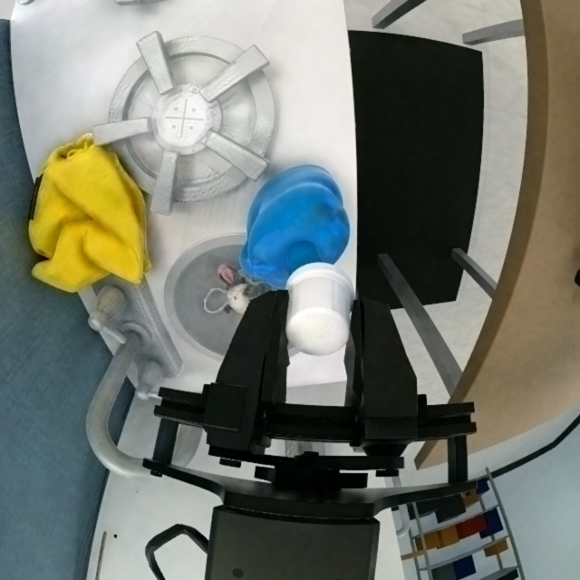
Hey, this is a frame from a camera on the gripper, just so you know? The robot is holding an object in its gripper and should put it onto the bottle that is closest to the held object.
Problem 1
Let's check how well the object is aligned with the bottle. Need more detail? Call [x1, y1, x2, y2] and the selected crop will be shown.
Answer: [250, 240, 370, 360]
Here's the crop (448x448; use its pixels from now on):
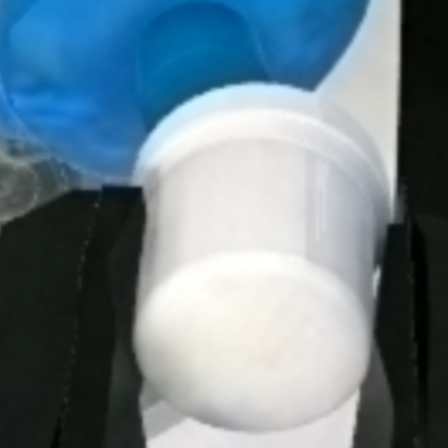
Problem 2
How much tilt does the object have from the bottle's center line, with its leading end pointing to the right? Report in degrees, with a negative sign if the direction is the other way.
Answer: 8
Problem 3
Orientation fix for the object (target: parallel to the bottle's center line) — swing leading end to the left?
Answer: Yes
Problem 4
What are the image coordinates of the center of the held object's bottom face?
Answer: (260, 194)
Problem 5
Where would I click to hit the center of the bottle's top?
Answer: (207, 106)
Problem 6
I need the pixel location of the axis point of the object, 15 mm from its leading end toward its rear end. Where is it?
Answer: (256, 289)
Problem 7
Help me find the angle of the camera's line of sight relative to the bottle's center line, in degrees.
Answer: 30
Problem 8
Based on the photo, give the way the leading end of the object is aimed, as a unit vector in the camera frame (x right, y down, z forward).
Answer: [0.11, -0.55, 0.83]
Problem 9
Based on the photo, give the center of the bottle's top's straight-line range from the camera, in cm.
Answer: 12.3 cm
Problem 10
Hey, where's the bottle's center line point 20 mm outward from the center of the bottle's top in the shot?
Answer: (225, 207)
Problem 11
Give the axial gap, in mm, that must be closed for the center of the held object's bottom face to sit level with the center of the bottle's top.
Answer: 19 mm
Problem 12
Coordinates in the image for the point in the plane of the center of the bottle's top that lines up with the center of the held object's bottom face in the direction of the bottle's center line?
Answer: (238, 100)
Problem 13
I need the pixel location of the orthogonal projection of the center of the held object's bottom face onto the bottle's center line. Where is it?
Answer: (224, 201)
